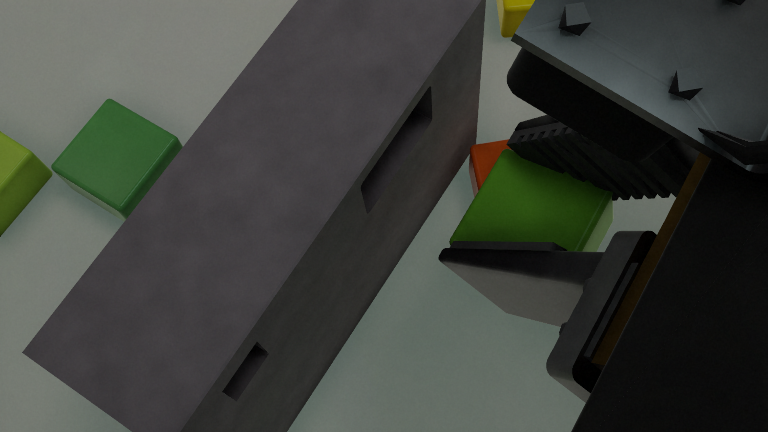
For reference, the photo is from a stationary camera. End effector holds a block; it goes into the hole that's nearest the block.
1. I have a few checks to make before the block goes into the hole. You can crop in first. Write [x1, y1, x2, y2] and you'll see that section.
[180, 0, 560, 380]
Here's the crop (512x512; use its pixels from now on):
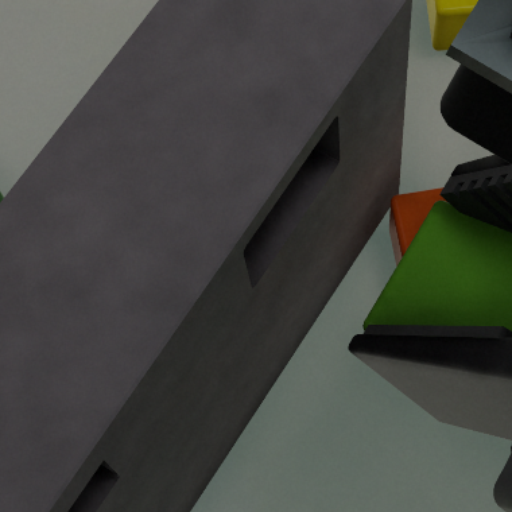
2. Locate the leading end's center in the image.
[405, 280]
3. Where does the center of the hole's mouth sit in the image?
[294, 203]
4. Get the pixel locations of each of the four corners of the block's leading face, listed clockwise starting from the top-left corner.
[436, 195], [447, 238], [374, 362], [358, 326]
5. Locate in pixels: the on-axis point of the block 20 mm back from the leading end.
[503, 322]
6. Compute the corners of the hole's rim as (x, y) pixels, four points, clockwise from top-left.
[338, 113], [340, 162], [252, 290], [242, 250]
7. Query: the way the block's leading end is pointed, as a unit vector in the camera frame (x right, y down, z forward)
[-0.82, -0.38, 0.43]
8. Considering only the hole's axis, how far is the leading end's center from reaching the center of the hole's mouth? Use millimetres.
20.0 mm
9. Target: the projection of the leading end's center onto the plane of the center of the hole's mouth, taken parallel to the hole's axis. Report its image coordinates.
[313, 229]
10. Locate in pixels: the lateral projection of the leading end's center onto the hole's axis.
[395, 258]
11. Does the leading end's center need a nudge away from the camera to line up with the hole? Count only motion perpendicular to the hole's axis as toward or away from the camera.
no
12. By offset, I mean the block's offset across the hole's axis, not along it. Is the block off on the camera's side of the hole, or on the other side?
the other side
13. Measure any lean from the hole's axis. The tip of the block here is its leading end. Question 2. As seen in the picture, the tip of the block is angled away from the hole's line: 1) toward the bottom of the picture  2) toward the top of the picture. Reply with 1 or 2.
1
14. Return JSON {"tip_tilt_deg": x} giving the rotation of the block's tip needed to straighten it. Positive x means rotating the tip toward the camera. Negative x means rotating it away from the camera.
{"tip_tilt_deg": 10}
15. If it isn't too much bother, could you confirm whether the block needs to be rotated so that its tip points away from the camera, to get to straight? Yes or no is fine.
No
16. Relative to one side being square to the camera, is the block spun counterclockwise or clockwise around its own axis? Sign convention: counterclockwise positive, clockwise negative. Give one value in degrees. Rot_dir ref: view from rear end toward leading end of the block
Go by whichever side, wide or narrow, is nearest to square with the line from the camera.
-20
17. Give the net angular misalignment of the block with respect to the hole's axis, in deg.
12°
